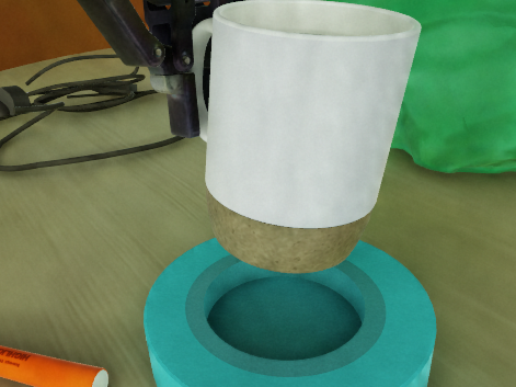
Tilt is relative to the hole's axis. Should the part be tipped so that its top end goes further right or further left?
left

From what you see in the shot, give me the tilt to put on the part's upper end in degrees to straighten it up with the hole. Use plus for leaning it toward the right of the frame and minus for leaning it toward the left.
-8°

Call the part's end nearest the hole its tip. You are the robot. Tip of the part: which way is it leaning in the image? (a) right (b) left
b

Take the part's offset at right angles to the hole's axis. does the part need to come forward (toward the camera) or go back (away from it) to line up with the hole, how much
forward, 23.1 mm

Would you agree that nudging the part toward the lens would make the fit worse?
No
